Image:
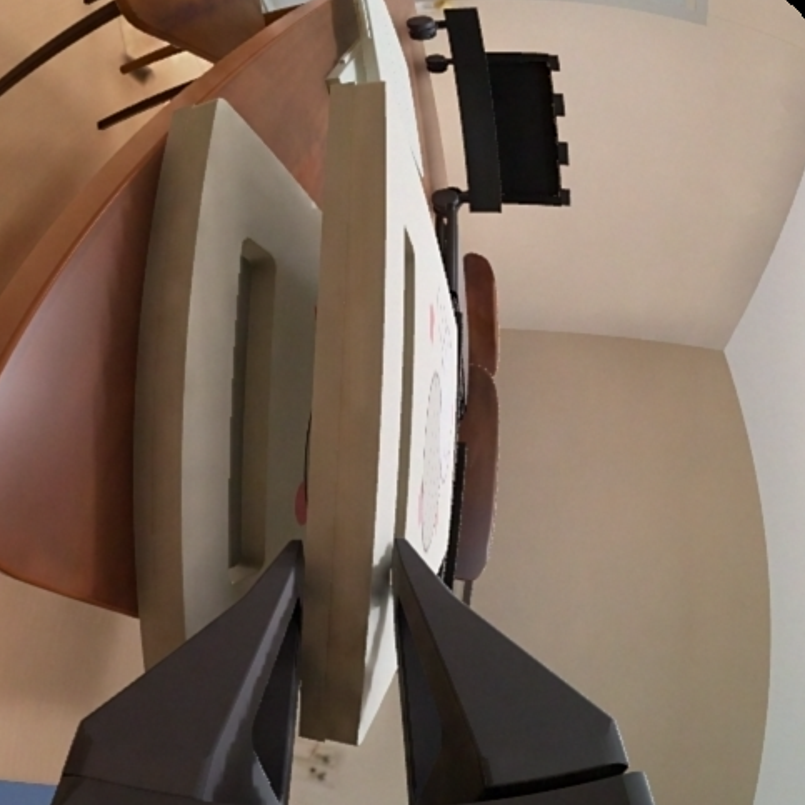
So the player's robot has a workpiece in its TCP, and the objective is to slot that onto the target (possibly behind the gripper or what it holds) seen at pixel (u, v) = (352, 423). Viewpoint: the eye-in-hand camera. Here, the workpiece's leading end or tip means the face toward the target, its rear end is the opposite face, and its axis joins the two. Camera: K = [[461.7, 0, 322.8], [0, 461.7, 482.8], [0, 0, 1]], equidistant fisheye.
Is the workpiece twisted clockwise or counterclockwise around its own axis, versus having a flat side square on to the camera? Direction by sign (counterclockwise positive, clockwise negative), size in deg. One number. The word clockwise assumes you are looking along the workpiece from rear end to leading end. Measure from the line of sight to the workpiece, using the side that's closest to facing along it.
-4

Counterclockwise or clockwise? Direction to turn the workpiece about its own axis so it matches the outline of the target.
Counterclockwise

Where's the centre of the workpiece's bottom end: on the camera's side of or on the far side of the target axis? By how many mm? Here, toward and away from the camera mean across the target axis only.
Hard to tell from this view: probably between 7.0 mm to the far side and 20.0 mm to the far side. A closer look or another angle would help.

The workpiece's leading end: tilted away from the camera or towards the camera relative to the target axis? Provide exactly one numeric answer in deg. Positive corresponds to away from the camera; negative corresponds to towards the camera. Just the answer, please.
0
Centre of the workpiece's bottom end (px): (408,425)
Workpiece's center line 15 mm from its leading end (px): (437,426)
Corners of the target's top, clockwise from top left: (220,90), (403,321), (394,541), (195,737)
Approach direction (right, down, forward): [-0.94, -0.07, 0.33]
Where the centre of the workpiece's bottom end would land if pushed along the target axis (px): (357,423)
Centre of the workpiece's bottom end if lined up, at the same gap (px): (405,425)
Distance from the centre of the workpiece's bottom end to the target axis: 9.0 mm
